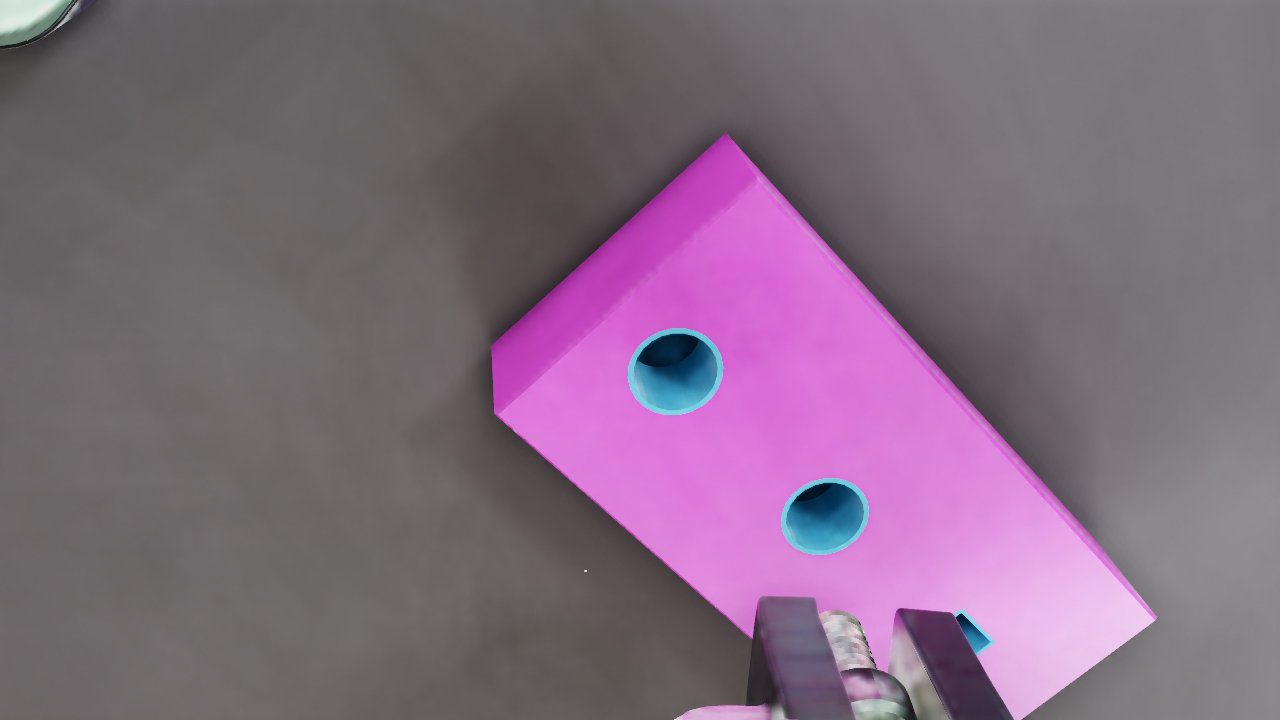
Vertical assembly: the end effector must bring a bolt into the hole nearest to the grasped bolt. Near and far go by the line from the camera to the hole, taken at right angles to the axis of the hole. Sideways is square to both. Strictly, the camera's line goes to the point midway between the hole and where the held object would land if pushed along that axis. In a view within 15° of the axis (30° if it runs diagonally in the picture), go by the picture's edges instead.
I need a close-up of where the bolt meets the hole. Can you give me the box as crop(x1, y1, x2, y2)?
crop(510, 330, 900, 720)
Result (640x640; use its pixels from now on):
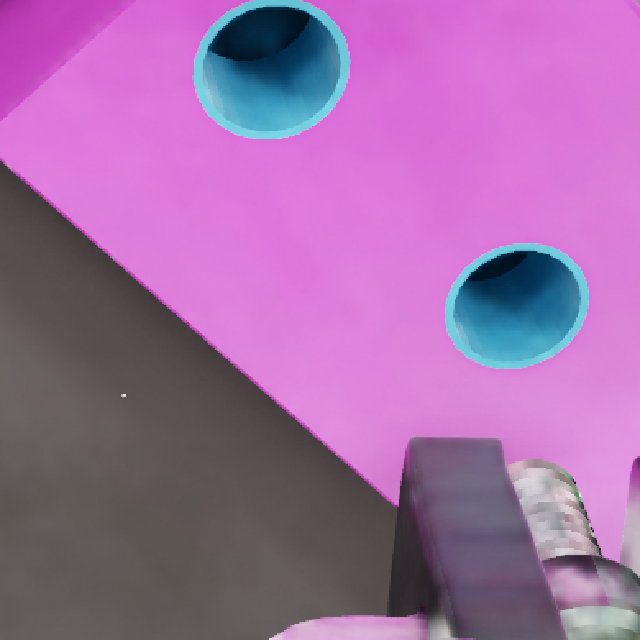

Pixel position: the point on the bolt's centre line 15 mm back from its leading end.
(566, 617)

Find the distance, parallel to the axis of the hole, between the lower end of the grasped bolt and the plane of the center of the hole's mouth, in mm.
25.5 mm

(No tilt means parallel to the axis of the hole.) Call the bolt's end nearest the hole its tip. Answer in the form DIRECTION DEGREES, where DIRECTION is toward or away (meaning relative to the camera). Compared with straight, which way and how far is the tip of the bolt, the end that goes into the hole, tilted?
away 6

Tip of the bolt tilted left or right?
Right

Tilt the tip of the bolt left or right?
Left

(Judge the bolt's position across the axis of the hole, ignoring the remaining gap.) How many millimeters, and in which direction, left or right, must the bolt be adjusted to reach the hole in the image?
5.6 mm, right

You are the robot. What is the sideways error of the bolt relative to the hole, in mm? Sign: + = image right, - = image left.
-5.6 mm

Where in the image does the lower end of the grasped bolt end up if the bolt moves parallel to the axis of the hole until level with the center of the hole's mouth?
(458, 329)

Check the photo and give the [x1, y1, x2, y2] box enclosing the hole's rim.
[452, 250, 580, 361]

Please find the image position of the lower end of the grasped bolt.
(530, 502)

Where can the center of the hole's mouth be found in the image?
(517, 306)

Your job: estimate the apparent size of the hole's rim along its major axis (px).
131 px

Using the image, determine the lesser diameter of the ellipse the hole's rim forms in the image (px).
108 px

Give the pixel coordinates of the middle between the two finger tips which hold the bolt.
(544, 564)
